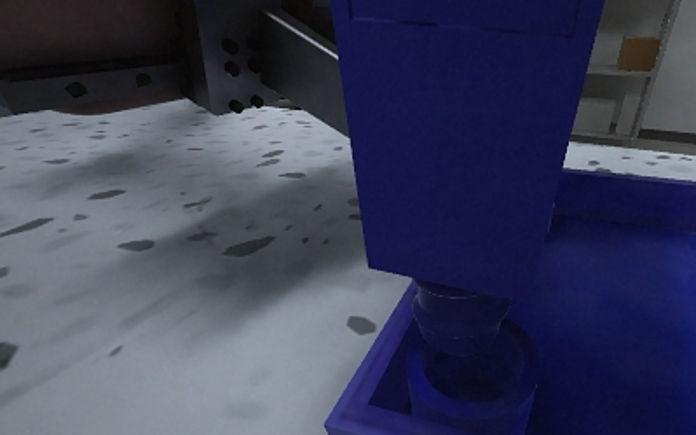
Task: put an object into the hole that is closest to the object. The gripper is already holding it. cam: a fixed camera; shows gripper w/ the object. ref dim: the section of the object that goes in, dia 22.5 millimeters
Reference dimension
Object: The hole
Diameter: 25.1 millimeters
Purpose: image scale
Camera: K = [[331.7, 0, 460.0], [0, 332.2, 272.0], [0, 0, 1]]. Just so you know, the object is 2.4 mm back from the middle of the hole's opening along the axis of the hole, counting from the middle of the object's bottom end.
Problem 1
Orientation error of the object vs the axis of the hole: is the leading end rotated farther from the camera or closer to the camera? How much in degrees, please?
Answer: 0°
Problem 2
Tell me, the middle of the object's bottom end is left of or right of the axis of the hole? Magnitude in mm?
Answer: 4 mm left
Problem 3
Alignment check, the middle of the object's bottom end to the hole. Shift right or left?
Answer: right
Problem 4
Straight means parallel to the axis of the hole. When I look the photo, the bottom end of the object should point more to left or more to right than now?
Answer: right
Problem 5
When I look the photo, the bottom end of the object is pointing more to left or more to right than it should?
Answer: left
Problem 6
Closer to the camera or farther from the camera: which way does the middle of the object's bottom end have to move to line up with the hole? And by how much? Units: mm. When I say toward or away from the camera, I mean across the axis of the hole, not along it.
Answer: 8 mm closer
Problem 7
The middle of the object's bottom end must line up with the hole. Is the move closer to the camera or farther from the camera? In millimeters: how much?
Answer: 8 mm closer
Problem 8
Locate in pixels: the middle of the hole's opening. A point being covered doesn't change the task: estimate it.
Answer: (472, 356)
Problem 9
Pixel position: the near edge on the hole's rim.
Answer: (472, 403)
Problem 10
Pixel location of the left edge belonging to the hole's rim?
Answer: (421, 354)
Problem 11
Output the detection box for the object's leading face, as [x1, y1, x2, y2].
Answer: [419, 298, 498, 356]
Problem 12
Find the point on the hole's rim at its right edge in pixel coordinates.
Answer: (524, 357)
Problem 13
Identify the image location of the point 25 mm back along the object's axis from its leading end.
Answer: (465, 243)
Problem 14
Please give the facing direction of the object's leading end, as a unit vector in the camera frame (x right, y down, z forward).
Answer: [-0.06, 0.79, 0.62]
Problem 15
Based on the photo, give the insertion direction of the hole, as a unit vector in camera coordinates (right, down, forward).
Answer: [-0.01, 0.79, 0.61]
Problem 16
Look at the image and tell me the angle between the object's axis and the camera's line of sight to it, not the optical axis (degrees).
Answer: 43
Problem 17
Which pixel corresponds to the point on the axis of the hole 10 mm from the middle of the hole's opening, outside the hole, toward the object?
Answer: (474, 327)
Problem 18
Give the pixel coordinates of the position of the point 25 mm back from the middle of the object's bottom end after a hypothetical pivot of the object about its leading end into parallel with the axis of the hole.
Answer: (459, 243)
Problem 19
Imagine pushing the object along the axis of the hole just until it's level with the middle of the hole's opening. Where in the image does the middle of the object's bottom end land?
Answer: (459, 331)
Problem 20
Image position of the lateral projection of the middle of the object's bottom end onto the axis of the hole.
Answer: (472, 349)
